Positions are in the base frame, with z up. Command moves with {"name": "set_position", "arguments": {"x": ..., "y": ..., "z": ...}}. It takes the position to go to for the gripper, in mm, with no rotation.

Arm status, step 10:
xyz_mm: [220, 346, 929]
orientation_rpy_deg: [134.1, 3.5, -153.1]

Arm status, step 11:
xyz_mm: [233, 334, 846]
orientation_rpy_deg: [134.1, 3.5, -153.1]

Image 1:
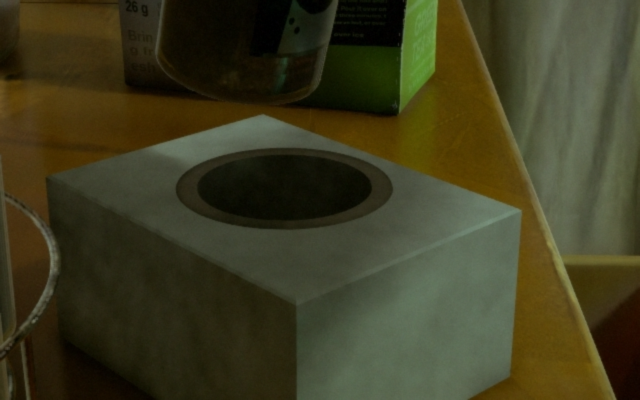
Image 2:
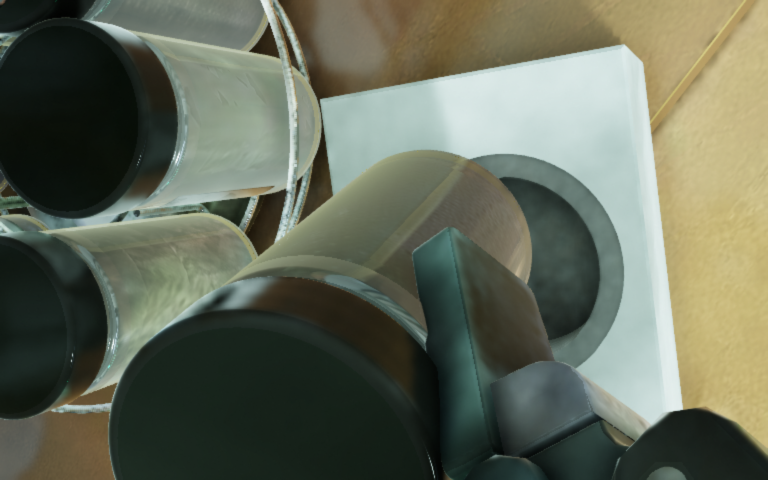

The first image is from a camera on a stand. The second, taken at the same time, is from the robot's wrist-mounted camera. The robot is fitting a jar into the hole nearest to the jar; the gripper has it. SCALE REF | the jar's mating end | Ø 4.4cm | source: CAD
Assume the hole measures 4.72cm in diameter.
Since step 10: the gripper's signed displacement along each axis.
[13, -12, -83]

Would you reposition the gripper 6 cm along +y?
{"name": "set_position", "arguments": {"x": 233, "y": 394, "z": 846}}

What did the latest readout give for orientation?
[134.1, 3.5, -153.1]
